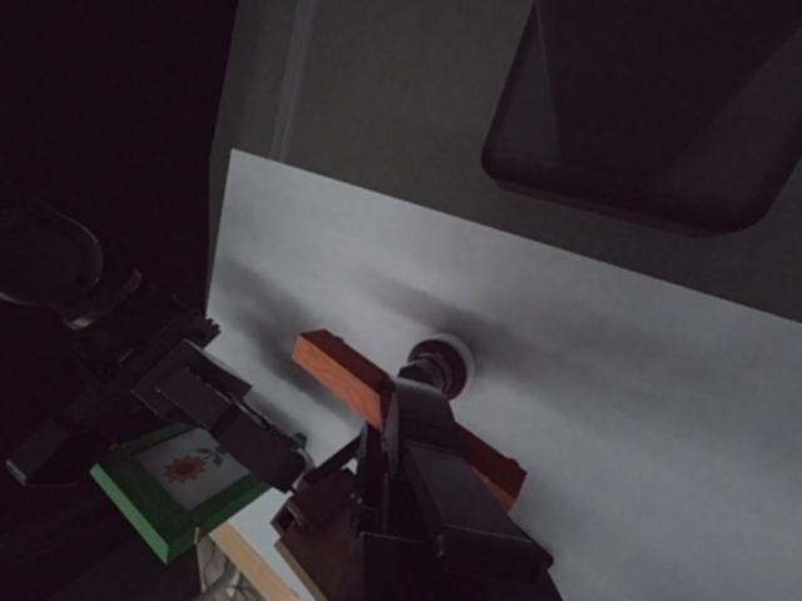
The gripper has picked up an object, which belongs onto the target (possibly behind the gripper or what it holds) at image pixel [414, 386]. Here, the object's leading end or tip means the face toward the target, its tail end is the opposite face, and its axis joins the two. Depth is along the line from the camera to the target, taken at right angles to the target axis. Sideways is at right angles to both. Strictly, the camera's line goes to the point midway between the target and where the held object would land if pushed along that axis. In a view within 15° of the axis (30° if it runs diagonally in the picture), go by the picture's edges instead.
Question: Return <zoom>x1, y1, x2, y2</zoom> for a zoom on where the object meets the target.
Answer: <zoom>260, 290, 560, 590</zoom>
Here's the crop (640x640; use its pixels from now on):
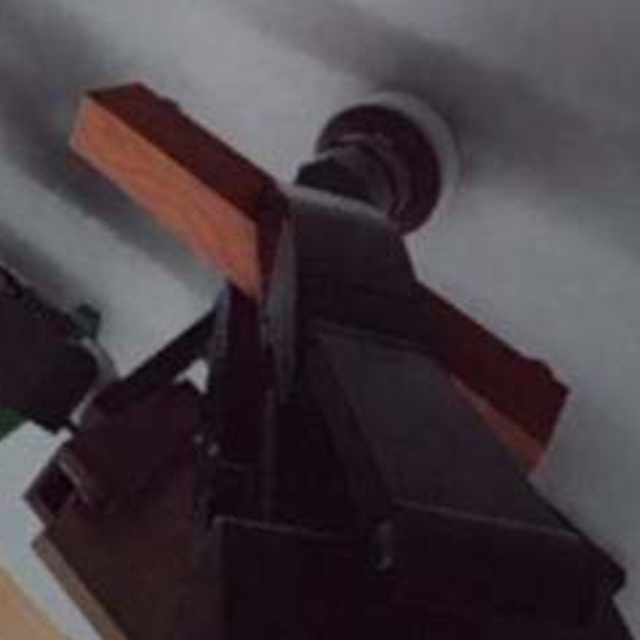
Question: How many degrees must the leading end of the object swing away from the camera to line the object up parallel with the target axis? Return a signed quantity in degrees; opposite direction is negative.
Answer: +3
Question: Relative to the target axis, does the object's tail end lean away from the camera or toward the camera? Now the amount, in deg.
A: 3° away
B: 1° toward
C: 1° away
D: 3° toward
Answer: A
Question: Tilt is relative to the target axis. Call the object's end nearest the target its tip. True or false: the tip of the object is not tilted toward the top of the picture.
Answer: True
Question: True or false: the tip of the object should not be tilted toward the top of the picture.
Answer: False
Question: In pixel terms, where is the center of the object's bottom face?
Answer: (333, 218)
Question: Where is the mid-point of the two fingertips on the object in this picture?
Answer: (286, 239)
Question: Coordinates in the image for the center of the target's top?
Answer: (329, 205)
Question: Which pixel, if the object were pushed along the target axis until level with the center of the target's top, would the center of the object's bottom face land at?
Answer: (341, 212)
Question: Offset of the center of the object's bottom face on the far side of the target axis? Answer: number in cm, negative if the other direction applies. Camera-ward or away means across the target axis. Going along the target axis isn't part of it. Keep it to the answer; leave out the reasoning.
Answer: -0.2
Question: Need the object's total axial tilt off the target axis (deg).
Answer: 4°
